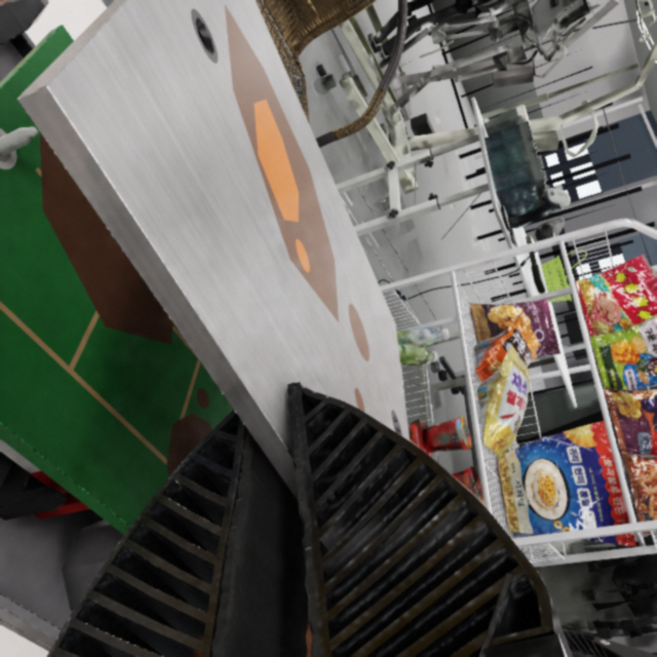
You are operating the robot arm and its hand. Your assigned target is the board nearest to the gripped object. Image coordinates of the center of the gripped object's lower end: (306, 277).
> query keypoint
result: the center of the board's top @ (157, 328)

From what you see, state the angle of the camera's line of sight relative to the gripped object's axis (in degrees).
75.9°

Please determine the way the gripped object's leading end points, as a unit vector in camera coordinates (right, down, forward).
[-0.93, 0.29, 0.24]

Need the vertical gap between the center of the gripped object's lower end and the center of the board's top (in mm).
44.0 mm

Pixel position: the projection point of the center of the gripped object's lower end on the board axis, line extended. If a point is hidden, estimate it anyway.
(307, 280)

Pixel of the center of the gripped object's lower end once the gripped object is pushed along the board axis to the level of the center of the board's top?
(157, 325)

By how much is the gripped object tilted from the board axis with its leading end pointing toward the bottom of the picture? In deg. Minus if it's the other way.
0.7

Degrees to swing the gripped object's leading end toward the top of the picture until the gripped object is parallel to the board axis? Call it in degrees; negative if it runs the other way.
0.7

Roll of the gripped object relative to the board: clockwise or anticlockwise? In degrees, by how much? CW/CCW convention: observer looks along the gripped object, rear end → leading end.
Clockwise, 3.2°

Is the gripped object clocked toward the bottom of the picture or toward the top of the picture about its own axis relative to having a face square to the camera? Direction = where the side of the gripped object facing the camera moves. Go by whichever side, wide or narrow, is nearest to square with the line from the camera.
Down

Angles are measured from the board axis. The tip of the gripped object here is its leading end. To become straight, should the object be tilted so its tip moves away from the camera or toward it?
It should be tilted so its tip moves away from the camera.

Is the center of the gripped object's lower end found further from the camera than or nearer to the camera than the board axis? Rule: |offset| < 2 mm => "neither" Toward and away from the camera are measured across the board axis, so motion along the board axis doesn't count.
neither
